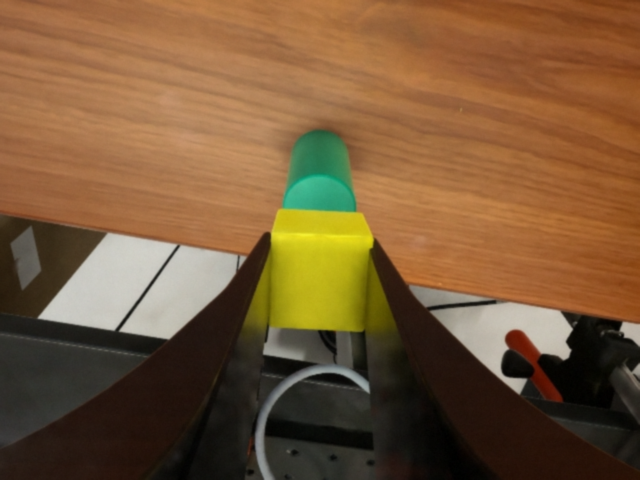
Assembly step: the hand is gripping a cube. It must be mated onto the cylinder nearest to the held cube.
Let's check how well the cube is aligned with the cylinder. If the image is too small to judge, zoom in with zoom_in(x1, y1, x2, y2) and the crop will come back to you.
zoom_in(150, 130, 410, 390)
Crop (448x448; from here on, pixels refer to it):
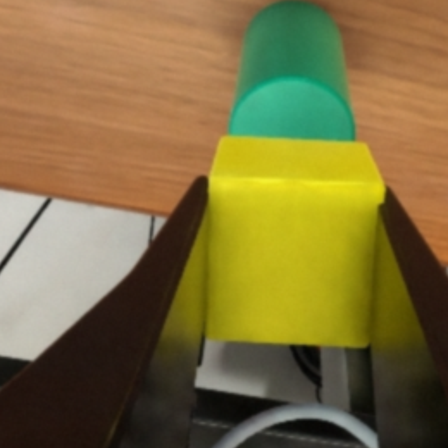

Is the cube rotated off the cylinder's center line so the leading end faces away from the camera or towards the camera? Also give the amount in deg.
12.1° away

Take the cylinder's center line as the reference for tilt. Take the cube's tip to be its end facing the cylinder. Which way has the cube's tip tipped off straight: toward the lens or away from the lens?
Away from the lens, by 12.1°.

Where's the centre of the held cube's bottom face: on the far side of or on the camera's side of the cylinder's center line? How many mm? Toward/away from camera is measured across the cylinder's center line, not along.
2 mm to the far side

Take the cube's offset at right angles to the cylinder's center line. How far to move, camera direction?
2 mm toward the camera.
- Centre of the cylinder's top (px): x=292, y=136
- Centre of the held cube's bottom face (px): x=289, y=210
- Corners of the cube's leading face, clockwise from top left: x=220, y=132, x=367, y=141, x=354, y=283, x=215, y=275
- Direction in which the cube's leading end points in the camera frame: [0.00, -0.30, 0.95]
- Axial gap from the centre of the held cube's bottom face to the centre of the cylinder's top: 29 mm
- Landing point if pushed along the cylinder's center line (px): x=290, y=146
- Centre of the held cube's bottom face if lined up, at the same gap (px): x=291, y=200
